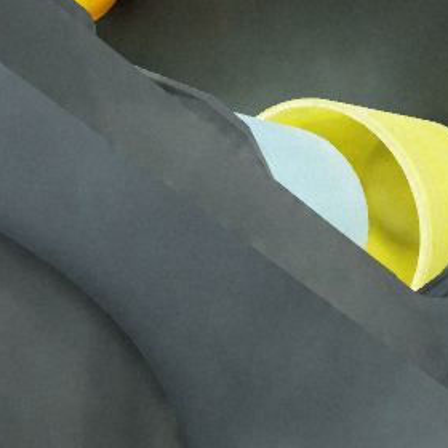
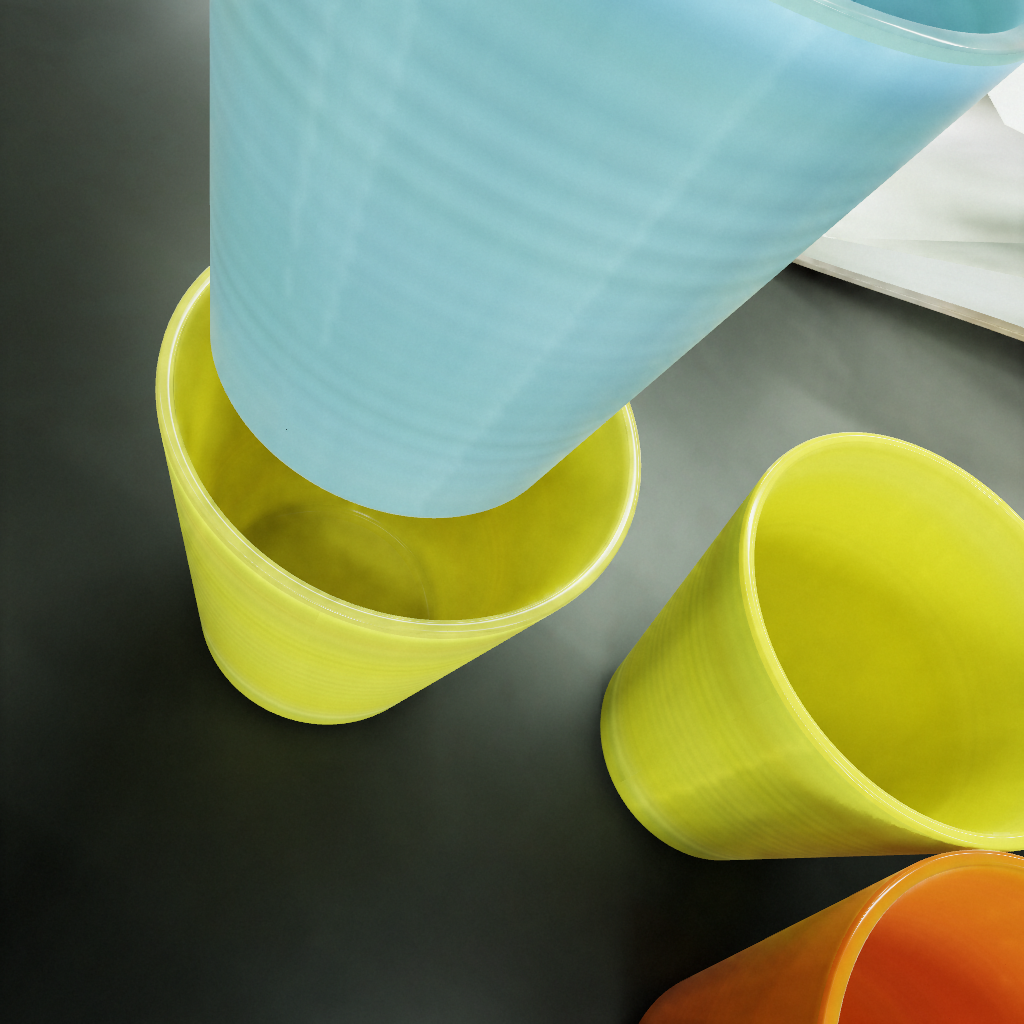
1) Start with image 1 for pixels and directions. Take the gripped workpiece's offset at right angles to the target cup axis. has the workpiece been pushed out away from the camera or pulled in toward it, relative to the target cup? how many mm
pushed out away from the camera, 3 mm
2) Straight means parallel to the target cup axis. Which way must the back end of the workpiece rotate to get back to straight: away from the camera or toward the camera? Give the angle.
Away from the camera, 5°
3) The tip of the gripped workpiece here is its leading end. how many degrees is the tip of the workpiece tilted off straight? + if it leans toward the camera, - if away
-5°
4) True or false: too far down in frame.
False
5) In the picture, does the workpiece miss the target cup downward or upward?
It misses upward in the picture.
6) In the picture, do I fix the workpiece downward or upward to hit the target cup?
Fix it downward in the picture.
